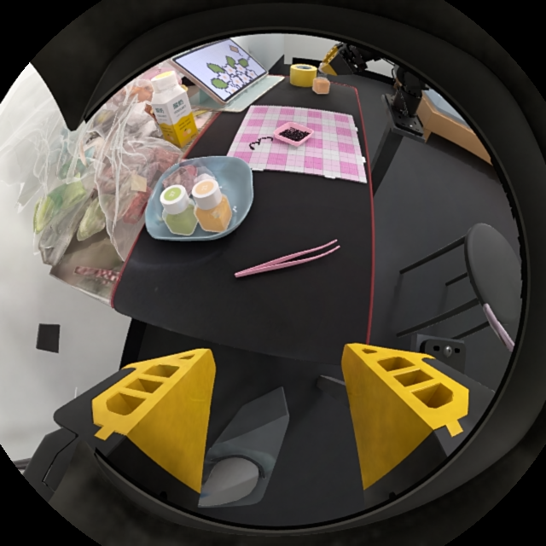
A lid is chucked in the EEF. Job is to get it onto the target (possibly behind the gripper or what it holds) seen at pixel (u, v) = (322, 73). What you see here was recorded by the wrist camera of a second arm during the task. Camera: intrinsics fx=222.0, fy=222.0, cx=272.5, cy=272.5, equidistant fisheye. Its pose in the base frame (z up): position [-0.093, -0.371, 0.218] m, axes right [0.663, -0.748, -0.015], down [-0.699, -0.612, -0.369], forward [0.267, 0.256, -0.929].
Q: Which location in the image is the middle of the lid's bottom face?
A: [324, 71]

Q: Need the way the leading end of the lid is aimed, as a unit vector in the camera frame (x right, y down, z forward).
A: [-0.18, 0.20, 0.96]

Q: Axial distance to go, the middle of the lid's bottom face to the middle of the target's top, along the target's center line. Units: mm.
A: Can't tell exactly at this size: probably 0 to 38 mm. A closer look would help.

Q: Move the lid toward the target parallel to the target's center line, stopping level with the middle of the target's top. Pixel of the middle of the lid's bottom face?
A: [323, 73]

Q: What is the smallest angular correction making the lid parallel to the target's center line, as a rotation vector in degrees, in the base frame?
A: [-15, 0, 0]

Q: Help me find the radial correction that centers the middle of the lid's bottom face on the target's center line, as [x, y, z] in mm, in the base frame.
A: [-5.1, 0.4, 0.0]

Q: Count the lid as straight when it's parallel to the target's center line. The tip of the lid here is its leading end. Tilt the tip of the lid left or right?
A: Right

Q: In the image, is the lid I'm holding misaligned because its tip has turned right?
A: No

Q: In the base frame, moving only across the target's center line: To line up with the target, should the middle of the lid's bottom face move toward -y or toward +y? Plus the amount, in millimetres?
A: Unclear from this view: somewhere between 7.0 mm -y and 4.0 mm +y. I'd look again from closer, or from another side.

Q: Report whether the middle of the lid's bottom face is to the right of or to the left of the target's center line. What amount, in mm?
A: Unclear from this view: somewhere between 0.0 mm and 10.0 mm right. A closer look or another angle would help.
